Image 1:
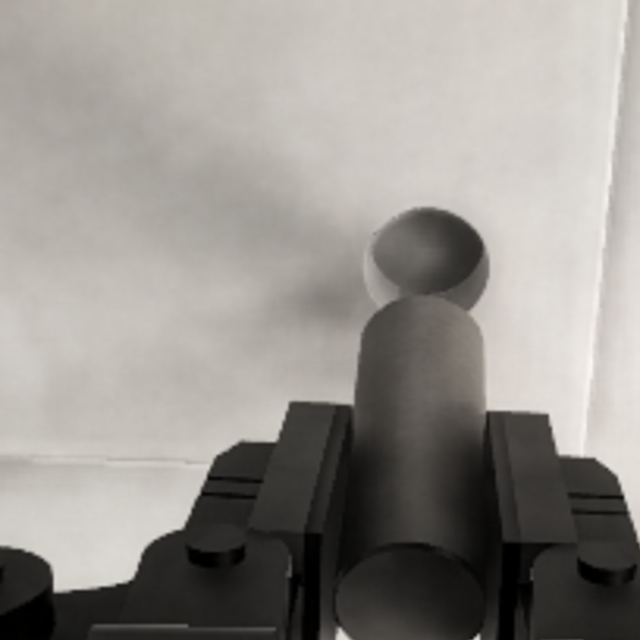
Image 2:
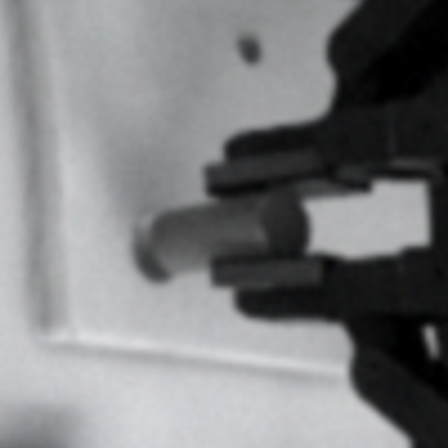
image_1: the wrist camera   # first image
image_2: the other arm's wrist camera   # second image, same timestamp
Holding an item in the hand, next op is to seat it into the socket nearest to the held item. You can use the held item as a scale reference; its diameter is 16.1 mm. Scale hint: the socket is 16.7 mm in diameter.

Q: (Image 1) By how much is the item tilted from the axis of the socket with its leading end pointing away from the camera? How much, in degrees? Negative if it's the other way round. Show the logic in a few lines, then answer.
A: If it were straight, the item would be seen about 21° from end-on
It's seen about 32° from end-on
Its tail end leans 32 - 21 = 11° farther from the camera, so its leading end points closer to the camera
Final answer: -11
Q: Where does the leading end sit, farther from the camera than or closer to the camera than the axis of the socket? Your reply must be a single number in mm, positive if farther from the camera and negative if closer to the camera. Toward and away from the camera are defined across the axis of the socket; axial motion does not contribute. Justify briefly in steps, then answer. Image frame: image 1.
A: Image 1: leading end at (422, 347), socket at (426, 268)
Image 2: leading end at (175, 243), socket at (155, 249)
Let g be the gap along the axis, d the offset away from image 1's camera, and s the offset to the right in image 1
s ≈ -0.3 mm
In image 1 it looks 10.2 mm out along the axis: 0.31 g + 0.95 d = 10.2
In image 2 it looks 5.4 mm out along the axis: 0.69 g - 0.71 d - 0.1 s = 5.4
Solving: g = 14.1 mm, d = 6.1 mm
Final answer: 6.1
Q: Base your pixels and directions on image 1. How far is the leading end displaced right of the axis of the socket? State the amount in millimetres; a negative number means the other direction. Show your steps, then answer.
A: Leading end at (422, 347), socket at (426, 268)
Gap along the axis ≈ 14.0 mm
Pushed straight in, it lands at (423, 310)
Its miss has a component of 2.1 px left
Scale that way ≈ 7.28 px/mm
Offset = 2.1 / 7.28 = 0.3 mm
Final answer: -0.3
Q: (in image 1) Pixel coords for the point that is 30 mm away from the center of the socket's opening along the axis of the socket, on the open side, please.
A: (424, 348)
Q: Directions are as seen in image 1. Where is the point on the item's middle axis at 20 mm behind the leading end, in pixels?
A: (418, 437)
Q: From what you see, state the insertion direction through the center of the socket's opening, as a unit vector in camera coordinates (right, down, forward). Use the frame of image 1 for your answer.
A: [-0.01, -0.40, 0.92]
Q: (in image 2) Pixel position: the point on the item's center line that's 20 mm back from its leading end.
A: (217, 235)
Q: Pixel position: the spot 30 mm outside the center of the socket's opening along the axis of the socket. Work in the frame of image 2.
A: (234, 242)
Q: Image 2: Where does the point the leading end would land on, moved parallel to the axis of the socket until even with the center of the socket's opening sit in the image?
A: (138, 246)
